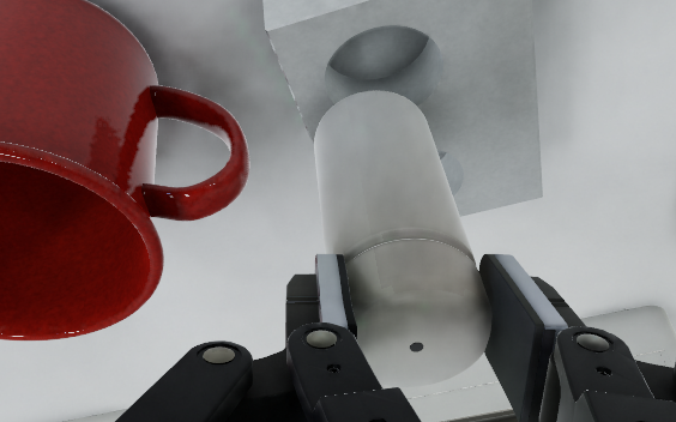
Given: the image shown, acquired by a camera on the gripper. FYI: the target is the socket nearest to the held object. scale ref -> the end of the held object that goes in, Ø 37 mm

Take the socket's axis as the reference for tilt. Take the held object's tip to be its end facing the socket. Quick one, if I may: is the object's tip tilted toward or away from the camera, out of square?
Away
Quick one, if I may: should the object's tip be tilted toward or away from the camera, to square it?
Toward
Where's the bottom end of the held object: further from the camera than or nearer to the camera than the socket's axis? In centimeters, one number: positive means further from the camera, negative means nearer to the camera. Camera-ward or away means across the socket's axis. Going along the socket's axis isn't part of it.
1.43
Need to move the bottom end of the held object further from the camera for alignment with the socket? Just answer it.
no
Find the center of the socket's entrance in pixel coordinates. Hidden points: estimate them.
(383, 75)
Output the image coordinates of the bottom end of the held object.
(370, 137)
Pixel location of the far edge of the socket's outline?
(391, 117)
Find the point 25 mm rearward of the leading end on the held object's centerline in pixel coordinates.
(380, 183)
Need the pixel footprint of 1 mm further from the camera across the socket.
2.4
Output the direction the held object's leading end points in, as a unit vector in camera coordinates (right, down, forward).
[-0.02, -0.62, 0.78]
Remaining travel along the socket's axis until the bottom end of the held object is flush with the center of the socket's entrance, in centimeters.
1.15 cm
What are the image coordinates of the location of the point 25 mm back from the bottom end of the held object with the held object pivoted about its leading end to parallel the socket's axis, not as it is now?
(382, 195)
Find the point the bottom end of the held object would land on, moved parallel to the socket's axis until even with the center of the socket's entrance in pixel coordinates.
(365, 113)
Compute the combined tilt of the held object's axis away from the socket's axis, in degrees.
11
